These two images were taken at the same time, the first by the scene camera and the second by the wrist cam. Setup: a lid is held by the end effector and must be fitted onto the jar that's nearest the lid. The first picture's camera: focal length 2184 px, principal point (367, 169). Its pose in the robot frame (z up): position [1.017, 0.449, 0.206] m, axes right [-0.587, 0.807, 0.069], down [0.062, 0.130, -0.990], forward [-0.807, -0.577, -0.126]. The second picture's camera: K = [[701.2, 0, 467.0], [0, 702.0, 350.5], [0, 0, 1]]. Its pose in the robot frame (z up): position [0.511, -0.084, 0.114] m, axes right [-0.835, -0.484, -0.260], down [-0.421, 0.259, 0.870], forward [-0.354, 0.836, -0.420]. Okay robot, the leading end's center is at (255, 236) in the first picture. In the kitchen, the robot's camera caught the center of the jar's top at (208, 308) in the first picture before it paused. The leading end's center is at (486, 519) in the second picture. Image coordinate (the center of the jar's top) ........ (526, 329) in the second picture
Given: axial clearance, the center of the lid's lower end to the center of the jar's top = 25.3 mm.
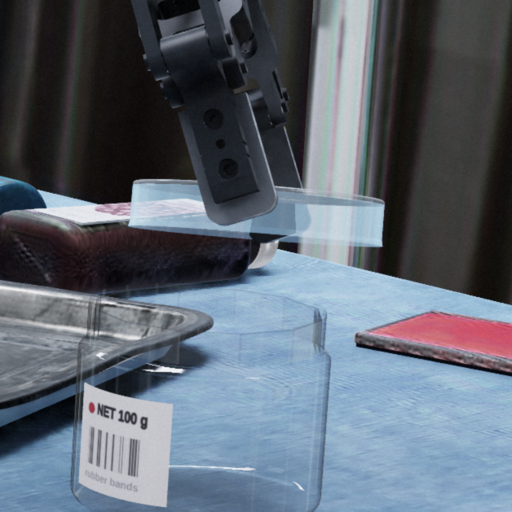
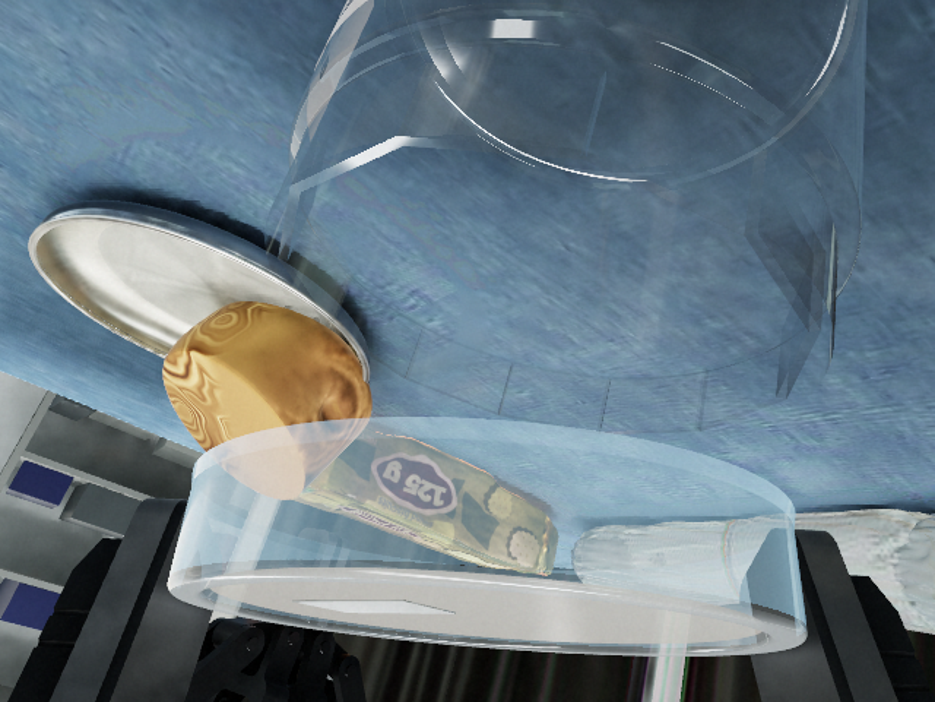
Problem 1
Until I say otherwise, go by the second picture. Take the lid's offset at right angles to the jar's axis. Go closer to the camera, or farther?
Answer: Closer.

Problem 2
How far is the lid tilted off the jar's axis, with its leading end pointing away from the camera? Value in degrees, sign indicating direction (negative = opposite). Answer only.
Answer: +1

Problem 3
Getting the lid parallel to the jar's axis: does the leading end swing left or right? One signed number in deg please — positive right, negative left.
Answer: +11

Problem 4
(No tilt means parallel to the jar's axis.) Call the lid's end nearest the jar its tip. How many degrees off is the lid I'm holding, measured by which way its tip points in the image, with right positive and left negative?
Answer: -11°

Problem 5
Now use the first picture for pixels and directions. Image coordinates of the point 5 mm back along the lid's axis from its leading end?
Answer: (256, 221)

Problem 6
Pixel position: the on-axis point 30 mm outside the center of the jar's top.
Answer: (214, 219)

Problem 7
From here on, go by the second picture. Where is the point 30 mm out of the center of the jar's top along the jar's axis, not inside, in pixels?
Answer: (473, 530)

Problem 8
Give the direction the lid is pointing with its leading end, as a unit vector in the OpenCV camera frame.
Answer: [0.07, -0.89, 0.44]

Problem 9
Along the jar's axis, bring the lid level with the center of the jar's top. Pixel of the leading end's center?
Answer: (525, 369)

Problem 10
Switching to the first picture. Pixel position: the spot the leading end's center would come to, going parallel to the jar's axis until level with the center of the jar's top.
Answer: (250, 311)

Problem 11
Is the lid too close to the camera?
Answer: Yes.

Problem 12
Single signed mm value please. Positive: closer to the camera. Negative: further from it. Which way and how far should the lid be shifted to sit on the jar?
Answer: -1.3
